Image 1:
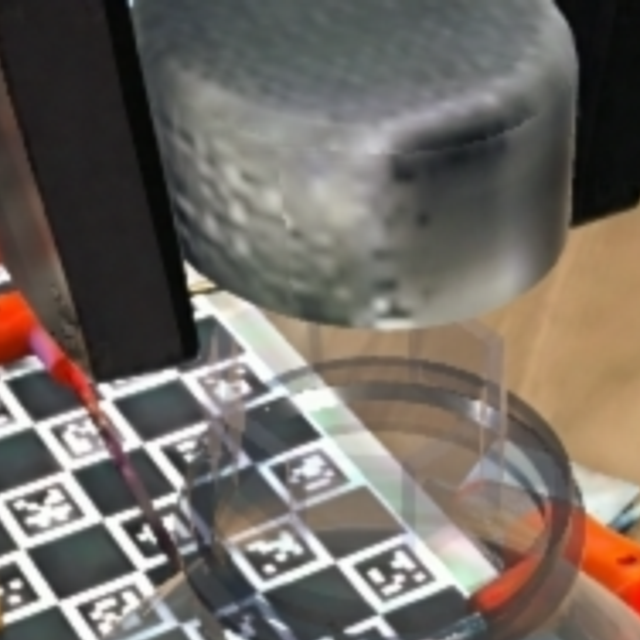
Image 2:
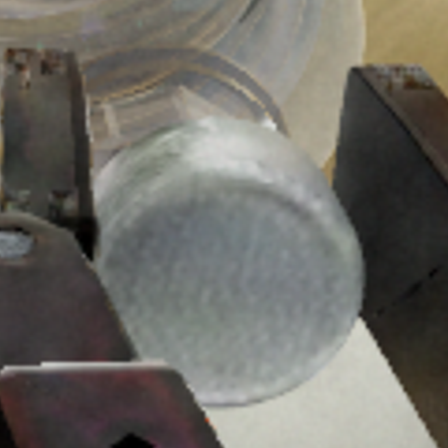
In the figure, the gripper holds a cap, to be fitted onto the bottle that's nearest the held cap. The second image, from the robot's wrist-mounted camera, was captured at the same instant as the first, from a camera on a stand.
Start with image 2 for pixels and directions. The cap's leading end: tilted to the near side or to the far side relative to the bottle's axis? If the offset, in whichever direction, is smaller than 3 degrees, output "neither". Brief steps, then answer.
Leading end at [207, 238]
10 mm back along its center line: [227, 295]
If it were straight, that would be at [226, 293]
The difference has a component of 2.3 px to the far side
At about 9.4 px/mm, that's 2.3 / 9.4 = 0.2 mm
Its tail end leans asin(0.2 / 10) = 1° that way, so its leading end points to the near side
So: neither
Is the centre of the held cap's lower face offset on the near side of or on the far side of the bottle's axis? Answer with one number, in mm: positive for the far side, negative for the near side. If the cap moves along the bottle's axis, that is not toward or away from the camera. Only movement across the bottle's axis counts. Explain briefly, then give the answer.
Image 2: leading end at [207, 238], bottle at [165, 210]
Image 1: leading end at [364, 199], bottle at [356, 369]
Let g be the gap along the axis, d the offset away from image 2's camera, and s the offset to the right in image 2
s ≈ 3.2 mm
In image 2 it looks 3.7 mm out along the axis: 0.5 g + 0.86 d - 0.01 s = 3.7
In image 1 it looks 10.2 mm out along the axis: 0.8 g - 0.41 d + 0.45 s = 10.2
Solving: g = 10.1 mm, d = -1.6 mm
So: -1.6
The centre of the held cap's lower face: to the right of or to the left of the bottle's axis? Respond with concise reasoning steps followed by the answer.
Leading end at [207, 238], bottle at [165, 210]
Gap along the axis ≈ 10.2 mm
Pushed straight on, it lands at [190, 187]
Its miss has a component of 31.1 px right
Scale that way ≈ 9.82 px/mm
Offset = 31.1 / 9.82 = 3.2 mm
So: Right
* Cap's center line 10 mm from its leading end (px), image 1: [362, 40]
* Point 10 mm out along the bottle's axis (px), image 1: [351, 234]
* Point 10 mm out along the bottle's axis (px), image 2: [180, 260]
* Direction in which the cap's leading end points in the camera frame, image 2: [-0.03, -0.38, 0.93]
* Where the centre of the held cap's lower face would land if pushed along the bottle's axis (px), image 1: [368, 337]
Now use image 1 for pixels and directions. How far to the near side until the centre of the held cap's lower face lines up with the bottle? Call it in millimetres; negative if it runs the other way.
3.5
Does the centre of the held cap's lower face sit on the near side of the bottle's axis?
No
